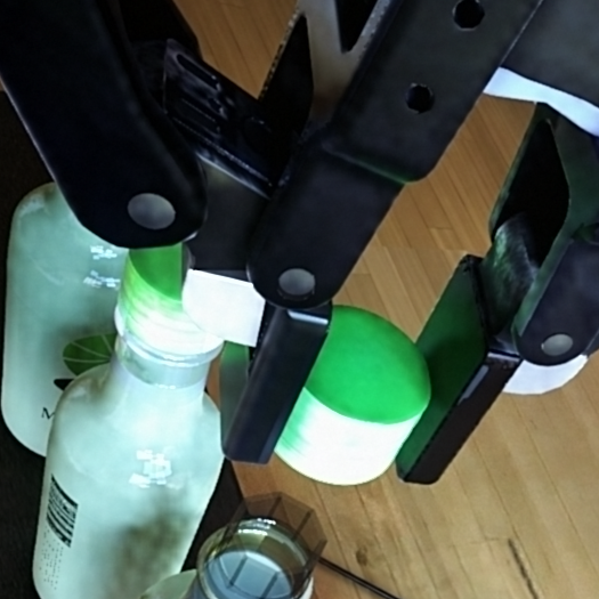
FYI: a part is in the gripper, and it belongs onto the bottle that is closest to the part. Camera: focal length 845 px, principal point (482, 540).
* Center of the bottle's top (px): (279, 533)
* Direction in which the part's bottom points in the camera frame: [-0.45, 0.49, 0.75]
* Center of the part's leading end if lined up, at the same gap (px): (327, 446)
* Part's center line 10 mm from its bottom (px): (347, 390)
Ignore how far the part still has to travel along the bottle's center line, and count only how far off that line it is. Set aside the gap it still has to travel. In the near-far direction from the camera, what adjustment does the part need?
Move it nearer the camera.
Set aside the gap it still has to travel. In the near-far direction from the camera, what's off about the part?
It's too far from the camera.
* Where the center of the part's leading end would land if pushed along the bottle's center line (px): (280, 513)
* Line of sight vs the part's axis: 42 degrees
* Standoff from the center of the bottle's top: 31.9 mm
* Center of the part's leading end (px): (329, 425)
